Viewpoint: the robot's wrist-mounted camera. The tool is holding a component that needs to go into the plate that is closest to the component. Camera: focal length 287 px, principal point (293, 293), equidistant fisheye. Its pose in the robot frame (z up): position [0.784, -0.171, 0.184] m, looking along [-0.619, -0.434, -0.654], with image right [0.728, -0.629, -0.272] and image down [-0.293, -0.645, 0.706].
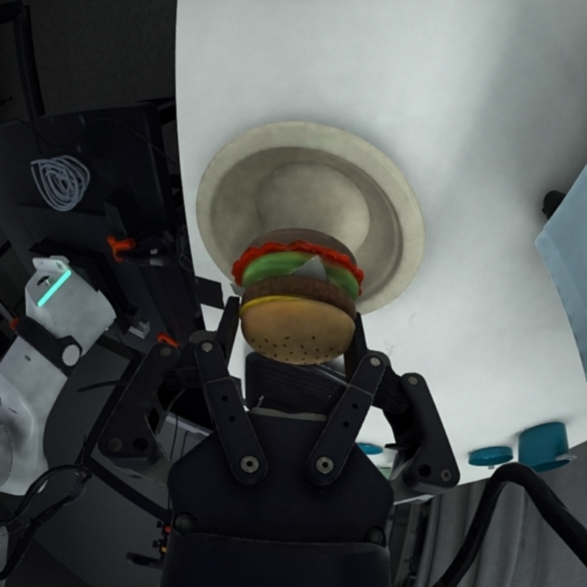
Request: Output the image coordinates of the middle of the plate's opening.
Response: (303, 242)
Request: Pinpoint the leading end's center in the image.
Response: (299, 263)
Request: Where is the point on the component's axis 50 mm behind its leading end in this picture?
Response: (291, 335)
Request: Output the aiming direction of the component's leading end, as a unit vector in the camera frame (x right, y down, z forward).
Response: [0.10, -0.86, 0.50]
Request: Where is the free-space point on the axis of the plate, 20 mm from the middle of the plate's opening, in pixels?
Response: (295, 261)
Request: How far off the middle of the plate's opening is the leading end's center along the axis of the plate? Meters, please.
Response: 0.011 m
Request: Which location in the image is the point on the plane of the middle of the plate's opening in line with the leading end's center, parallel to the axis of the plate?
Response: (304, 253)
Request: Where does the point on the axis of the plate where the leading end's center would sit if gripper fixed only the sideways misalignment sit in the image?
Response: (298, 253)
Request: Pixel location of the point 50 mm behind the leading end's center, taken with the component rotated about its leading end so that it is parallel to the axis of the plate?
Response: (275, 323)
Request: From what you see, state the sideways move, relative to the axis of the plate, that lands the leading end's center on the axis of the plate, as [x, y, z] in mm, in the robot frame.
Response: [4.9, 6.9, 0.0]
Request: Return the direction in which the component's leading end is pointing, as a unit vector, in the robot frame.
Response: [0.02, 0.27, -0.96]
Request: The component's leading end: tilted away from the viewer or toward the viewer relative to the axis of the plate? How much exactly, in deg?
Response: toward, 9°
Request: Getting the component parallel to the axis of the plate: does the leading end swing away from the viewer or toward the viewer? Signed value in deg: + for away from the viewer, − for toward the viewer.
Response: 9
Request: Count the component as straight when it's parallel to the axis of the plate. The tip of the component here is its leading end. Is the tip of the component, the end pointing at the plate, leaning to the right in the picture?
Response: No
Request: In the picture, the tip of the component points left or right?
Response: left
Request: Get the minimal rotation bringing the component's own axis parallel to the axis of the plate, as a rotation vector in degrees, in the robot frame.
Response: [-16, 1, 0]
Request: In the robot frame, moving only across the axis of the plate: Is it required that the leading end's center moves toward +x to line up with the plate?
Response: yes
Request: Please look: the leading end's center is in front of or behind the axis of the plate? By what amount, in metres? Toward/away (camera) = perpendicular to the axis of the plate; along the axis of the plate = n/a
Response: behind, 0.008 m
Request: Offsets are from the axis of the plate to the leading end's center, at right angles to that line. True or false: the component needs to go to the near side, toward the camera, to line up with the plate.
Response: True
